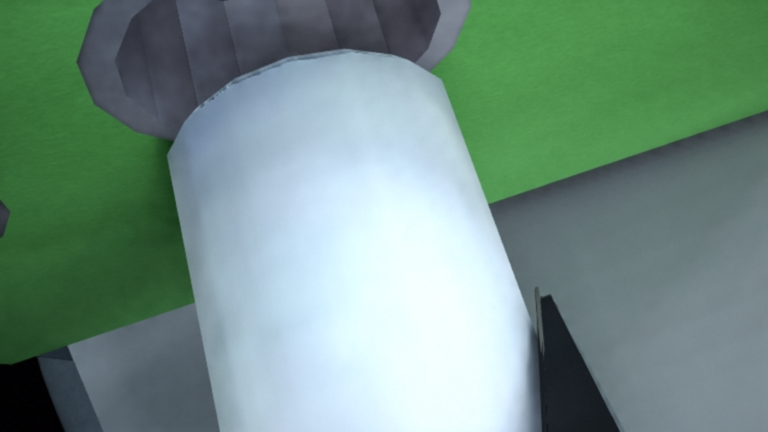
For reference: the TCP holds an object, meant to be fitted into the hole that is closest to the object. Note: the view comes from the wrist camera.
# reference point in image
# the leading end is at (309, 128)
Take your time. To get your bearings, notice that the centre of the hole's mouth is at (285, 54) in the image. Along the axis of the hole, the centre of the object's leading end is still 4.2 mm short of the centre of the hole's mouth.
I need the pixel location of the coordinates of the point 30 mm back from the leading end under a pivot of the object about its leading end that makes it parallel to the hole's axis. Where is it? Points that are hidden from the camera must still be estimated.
(371, 358)
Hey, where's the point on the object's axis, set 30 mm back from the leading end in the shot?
(373, 355)
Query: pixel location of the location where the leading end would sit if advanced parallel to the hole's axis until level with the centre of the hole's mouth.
(301, 99)
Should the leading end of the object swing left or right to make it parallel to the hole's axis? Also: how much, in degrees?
right, 1°
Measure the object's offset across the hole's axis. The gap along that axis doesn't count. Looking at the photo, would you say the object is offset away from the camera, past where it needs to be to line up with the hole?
Yes
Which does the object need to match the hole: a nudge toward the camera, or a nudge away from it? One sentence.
It needs a nudge toward the camera.
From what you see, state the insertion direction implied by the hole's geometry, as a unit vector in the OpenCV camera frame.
[-0.27, -0.91, 0.31]
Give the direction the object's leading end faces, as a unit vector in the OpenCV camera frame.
[-0.27, -0.89, 0.37]
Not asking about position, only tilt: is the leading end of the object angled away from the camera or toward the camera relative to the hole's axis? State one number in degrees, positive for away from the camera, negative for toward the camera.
4
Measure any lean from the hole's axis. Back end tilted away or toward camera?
toward
